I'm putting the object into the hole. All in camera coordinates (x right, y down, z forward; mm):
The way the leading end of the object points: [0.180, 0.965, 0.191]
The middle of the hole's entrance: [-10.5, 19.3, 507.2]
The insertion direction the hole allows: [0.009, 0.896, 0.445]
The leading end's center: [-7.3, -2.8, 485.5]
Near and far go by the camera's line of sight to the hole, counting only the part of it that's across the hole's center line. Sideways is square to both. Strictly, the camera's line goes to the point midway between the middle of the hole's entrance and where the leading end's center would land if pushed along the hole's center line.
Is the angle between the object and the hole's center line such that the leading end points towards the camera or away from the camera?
towards
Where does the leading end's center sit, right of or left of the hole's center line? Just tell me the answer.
right
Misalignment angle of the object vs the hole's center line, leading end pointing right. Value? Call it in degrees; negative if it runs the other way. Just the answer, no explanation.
9
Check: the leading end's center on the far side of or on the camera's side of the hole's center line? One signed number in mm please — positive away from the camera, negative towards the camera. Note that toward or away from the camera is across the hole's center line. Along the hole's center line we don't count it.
-10
